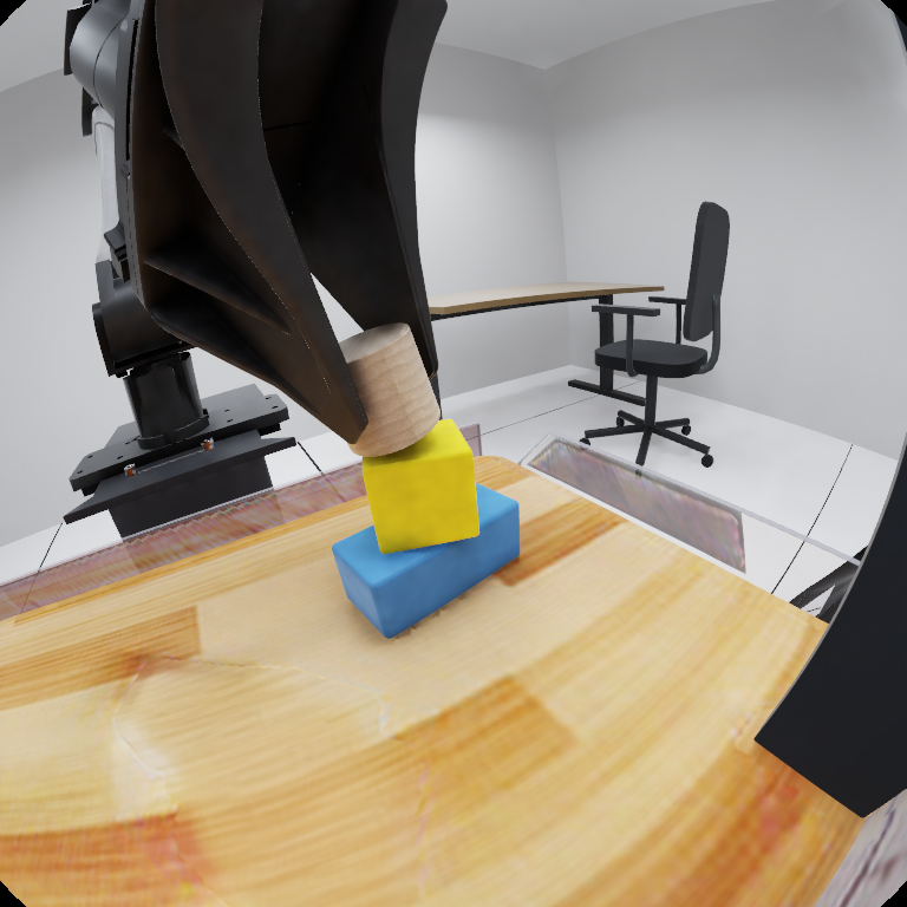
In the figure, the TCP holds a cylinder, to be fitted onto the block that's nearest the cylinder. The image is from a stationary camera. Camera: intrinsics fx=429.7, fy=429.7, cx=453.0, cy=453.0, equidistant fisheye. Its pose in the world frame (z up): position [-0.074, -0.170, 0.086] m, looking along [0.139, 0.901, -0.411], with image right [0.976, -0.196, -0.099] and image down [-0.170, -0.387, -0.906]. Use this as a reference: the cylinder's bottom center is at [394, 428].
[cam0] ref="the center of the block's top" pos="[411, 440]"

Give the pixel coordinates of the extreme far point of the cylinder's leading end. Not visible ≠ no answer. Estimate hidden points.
[391, 409]
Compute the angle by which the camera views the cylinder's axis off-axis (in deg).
65
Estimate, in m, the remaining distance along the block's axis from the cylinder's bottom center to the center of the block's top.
0.0053 m
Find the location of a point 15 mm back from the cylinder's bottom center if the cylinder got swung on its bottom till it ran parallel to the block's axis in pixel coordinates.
[387, 381]
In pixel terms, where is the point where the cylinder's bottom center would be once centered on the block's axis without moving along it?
[409, 424]
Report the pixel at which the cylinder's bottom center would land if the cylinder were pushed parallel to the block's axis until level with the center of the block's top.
[396, 443]
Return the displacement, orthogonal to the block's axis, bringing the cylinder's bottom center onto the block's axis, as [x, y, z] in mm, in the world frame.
[4.9, 0.7, 0.0]
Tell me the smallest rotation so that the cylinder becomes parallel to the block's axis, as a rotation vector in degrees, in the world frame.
[-5, 13, 0]
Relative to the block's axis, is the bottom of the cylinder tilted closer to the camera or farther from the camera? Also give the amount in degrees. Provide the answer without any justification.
6° farther
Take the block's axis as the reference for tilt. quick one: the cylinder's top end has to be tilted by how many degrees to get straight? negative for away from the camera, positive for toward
-6°
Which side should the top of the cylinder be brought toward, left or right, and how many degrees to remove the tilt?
Right, 13°
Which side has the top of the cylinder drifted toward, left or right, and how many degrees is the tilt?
Left, 13°
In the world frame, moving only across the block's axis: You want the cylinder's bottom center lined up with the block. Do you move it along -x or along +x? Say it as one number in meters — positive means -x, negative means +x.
-0.0049
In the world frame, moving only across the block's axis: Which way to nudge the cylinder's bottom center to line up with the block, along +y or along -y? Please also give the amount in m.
0.0007 m +y
